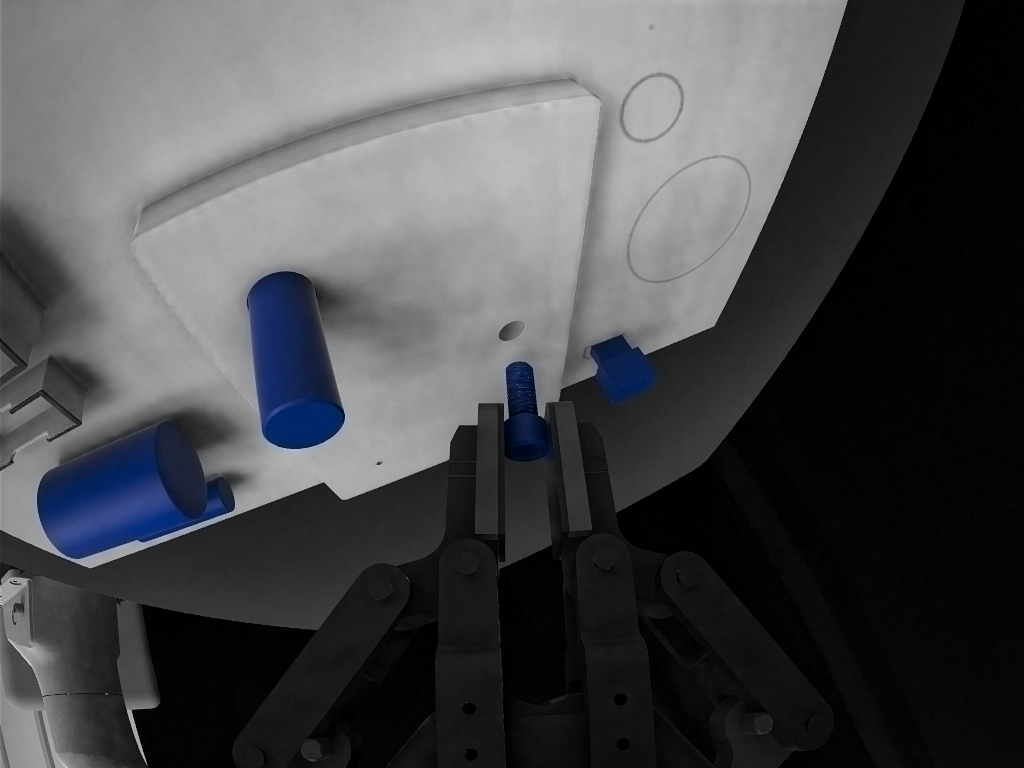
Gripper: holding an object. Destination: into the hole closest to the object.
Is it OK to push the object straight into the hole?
Not yet. Tilt the object's tail end 18.2° right and 11.9° away from the camera, pivoting on its leading end. Move the object 4.0 mm right and 1.5 mm away from the camera. Then push it straight in.
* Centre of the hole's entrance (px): (512, 331)
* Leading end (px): (519, 369)
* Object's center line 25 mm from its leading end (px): (525, 441)
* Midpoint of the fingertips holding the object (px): (525, 442)
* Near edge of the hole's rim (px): (508, 324)
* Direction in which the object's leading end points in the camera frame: [-0.06, -0.79, 0.61]
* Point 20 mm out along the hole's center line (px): (540, 379)
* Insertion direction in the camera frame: [-0.41, -0.77, 0.48]
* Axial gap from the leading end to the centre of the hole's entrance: 14.4 mm
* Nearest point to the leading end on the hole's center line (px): (532, 365)
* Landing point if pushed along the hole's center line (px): (500, 335)
